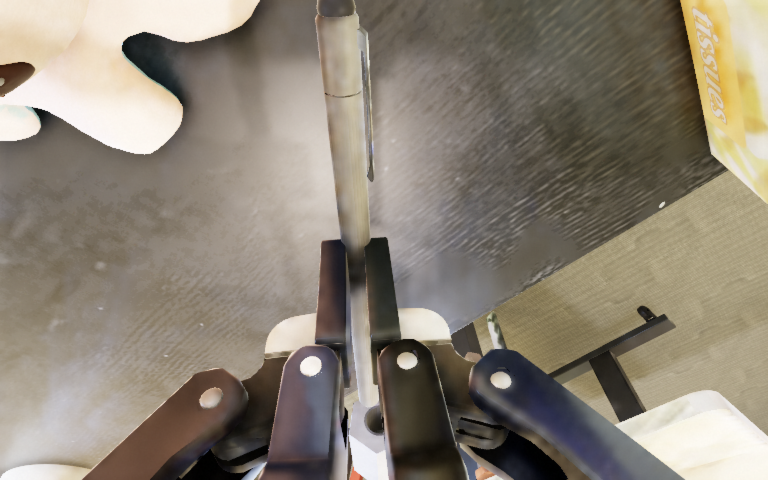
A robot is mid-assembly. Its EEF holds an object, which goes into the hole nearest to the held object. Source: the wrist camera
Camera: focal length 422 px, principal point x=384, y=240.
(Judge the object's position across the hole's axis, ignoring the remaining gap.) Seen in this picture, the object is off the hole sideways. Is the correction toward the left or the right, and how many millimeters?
Toward the right, 4.2 mm
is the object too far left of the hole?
yes
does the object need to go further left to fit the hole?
no
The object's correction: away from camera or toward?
Away from the camera.
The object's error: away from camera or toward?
Toward the camera.
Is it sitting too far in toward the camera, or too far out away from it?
Too far in toward the camera
